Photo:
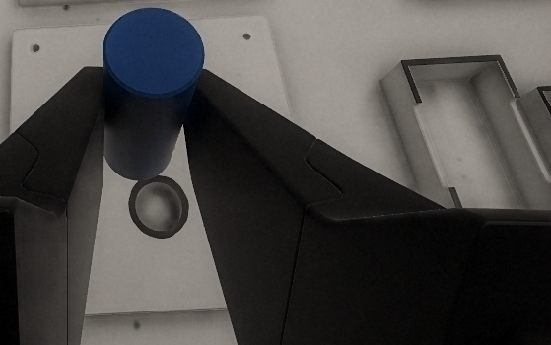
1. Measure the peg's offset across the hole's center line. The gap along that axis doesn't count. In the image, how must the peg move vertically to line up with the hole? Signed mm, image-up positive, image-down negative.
+3 mm
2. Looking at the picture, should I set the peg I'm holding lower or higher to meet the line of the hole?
higher
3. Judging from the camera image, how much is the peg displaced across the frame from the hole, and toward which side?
12 mm toward the left
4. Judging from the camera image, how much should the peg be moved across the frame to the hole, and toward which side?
12 mm toward the right
